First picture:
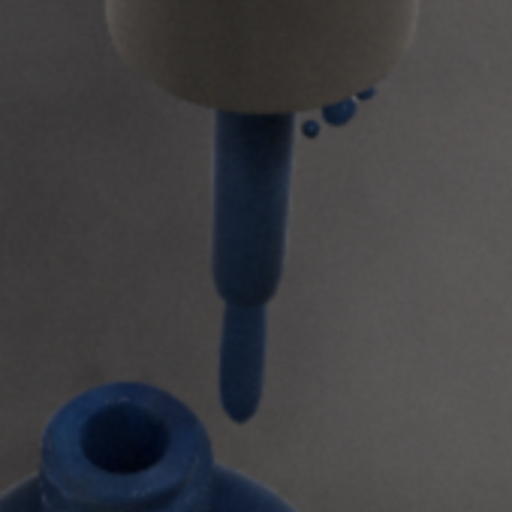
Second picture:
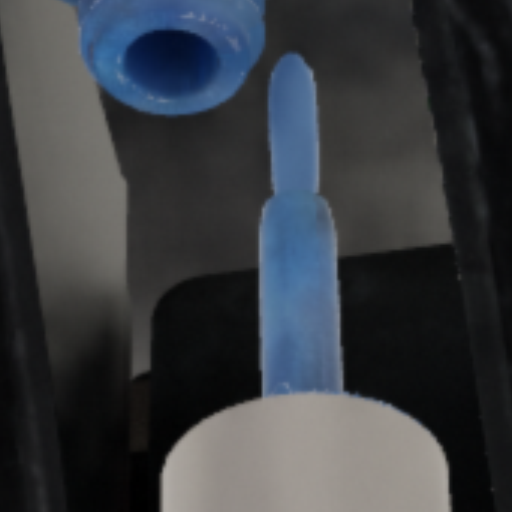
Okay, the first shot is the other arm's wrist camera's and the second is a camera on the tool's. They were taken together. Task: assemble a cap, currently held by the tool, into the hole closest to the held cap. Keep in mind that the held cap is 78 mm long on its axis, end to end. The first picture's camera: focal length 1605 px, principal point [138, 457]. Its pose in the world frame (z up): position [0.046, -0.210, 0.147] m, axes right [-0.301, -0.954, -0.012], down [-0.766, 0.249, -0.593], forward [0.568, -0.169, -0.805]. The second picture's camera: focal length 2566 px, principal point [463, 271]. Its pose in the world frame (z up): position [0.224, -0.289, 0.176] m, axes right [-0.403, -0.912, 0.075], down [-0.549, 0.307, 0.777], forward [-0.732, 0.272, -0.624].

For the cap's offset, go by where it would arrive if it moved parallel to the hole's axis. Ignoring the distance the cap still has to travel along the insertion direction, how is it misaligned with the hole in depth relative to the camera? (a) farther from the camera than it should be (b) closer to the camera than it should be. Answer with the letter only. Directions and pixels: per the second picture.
b
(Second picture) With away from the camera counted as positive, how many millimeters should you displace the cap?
1.9 mm
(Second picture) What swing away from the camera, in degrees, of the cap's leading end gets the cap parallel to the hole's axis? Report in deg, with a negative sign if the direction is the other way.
-1
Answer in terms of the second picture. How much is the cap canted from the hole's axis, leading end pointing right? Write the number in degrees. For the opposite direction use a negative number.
1
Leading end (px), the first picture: [240, 416]
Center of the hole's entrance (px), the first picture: [124, 437]
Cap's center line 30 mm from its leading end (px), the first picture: [256, 78]
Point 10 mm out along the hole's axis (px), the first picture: [121, 346]
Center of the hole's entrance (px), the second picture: [171, 63]
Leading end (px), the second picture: [291, 60]
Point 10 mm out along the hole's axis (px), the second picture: [171, 175]
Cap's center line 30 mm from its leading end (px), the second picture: [303, 419]
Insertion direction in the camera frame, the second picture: [-0.08, -0.78, 0.62]
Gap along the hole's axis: 1.7 mm
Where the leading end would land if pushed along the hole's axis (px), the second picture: [290, 42]
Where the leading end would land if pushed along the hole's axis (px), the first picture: [239, 430]
